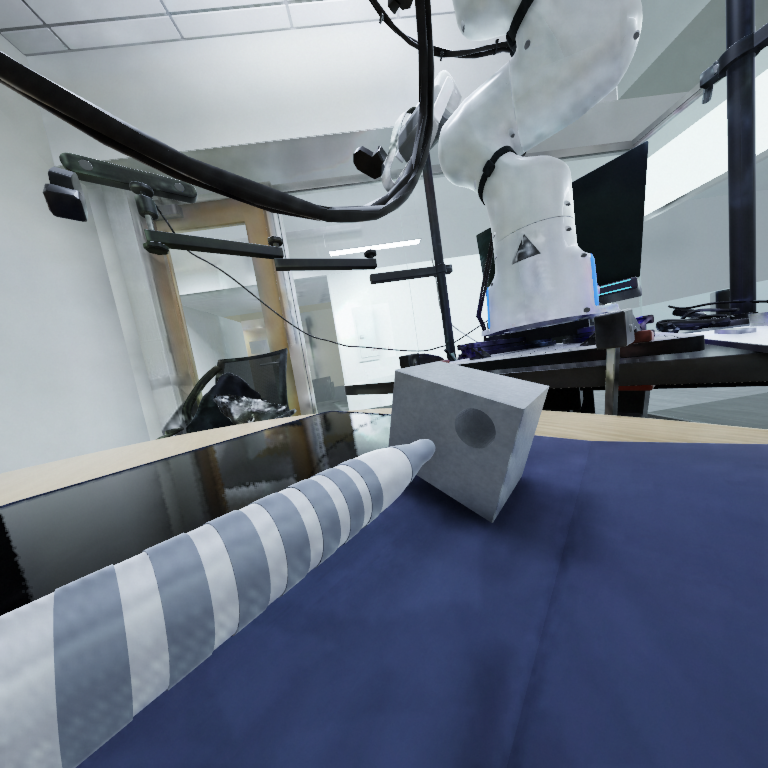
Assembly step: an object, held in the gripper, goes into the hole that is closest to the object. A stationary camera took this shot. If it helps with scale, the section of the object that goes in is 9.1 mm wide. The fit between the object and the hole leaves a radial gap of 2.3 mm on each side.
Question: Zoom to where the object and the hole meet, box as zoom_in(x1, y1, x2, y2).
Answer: zoom_in(310, 340, 570, 600)
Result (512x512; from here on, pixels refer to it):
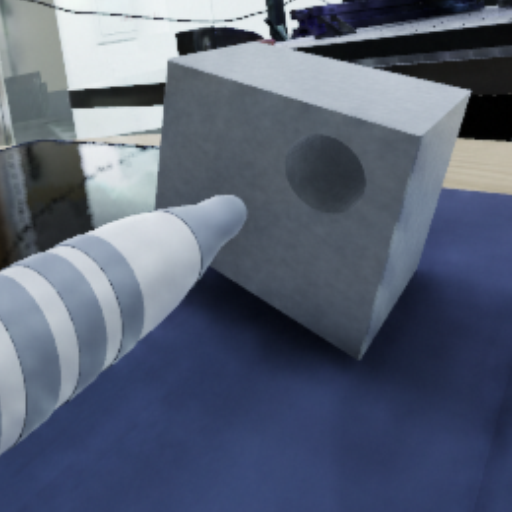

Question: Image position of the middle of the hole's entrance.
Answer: (322, 174)

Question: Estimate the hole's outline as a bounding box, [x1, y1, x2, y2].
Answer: [285, 134, 365, 213]

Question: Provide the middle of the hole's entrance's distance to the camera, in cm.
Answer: 8.4 cm

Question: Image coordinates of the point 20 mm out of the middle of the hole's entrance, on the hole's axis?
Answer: (261, 218)

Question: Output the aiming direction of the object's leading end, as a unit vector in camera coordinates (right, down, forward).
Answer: [0.59, -0.05, 0.81]

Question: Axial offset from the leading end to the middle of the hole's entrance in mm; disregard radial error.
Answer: 29.3 mm

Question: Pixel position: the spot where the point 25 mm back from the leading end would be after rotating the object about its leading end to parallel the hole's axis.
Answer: (61, 321)

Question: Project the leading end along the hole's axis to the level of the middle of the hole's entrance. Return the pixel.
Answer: (334, 144)

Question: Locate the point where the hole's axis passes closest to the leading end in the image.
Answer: (222, 246)

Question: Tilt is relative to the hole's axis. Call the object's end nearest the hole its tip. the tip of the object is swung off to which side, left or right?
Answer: left

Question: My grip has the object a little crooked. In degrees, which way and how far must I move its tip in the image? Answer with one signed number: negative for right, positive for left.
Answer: -7°

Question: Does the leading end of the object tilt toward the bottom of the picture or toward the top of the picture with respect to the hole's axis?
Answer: Down

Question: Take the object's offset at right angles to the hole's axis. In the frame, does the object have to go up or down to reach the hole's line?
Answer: It has to go down in the frame.

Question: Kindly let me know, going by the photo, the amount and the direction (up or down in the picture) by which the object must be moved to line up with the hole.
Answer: Down, 5.6 mm
